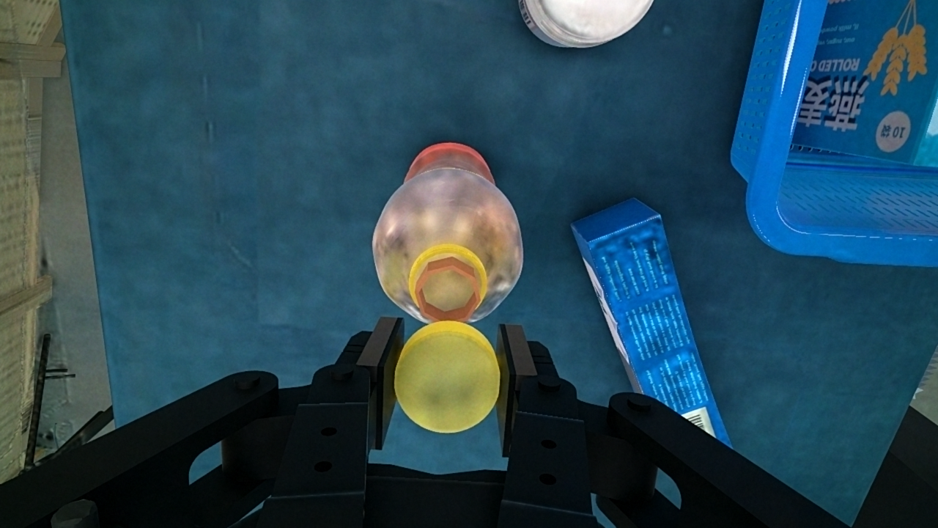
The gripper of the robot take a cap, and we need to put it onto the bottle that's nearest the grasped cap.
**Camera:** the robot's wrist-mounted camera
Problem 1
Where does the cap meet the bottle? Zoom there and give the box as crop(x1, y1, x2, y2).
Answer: crop(290, 240, 540, 490)
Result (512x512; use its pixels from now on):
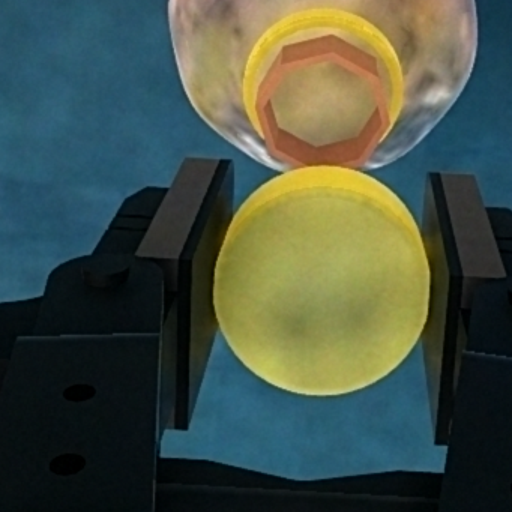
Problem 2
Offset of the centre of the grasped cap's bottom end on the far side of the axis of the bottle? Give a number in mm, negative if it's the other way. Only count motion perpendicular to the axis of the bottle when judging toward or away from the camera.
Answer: 7.2
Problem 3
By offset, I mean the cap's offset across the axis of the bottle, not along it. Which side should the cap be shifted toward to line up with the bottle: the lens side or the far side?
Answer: the lens side
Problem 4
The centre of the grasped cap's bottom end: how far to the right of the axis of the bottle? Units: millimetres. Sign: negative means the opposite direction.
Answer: 0.4
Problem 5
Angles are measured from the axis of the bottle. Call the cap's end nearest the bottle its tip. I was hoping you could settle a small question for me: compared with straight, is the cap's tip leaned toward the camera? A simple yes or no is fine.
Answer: No
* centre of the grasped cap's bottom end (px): (323, 261)
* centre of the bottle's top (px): (322, 116)
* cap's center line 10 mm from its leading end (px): (322, 284)
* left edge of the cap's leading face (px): (222, 261)
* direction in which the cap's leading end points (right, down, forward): [-0.03, -0.11, 0.99]
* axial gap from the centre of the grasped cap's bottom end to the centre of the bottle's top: 37.2 mm
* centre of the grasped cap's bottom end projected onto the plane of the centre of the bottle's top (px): (324, 152)
